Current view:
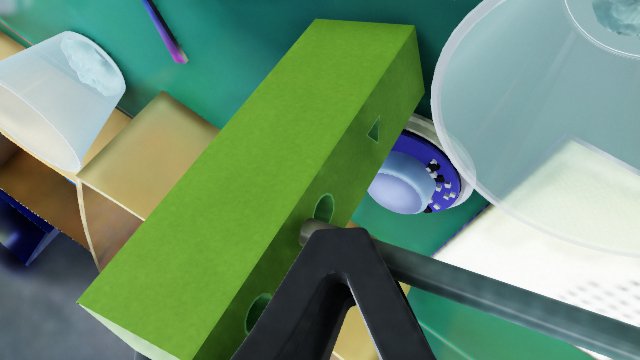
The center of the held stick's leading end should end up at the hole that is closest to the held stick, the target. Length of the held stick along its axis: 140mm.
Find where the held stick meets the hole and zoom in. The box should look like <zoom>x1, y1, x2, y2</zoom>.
<zoom>210, 160, 360, 310</zoom>
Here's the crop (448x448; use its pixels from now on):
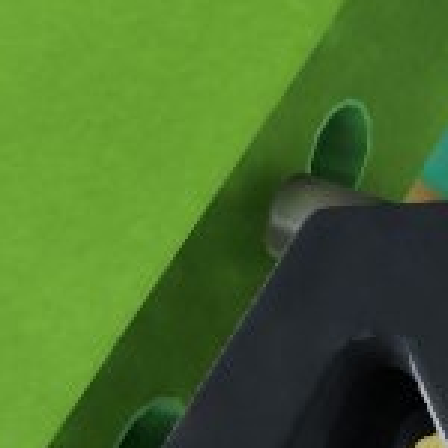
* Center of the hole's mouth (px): (339, 157)
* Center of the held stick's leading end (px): (282, 212)
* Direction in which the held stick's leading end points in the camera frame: [-0.87, -0.26, 0.42]
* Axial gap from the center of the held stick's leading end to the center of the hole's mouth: 1.1 mm
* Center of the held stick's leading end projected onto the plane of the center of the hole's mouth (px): (272, 208)

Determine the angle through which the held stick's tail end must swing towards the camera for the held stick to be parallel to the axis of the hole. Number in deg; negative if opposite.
6

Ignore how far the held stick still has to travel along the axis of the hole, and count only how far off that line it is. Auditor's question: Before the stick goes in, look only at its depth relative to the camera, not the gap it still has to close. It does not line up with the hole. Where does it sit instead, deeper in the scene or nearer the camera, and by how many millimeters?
Nearer the camera, 9.6 mm

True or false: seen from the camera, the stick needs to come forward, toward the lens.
False

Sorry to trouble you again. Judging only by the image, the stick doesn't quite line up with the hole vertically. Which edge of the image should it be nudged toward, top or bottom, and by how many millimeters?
Top, 6.6 mm

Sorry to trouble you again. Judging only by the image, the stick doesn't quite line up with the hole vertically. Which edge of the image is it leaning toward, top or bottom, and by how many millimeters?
Bottom, 6.6 mm
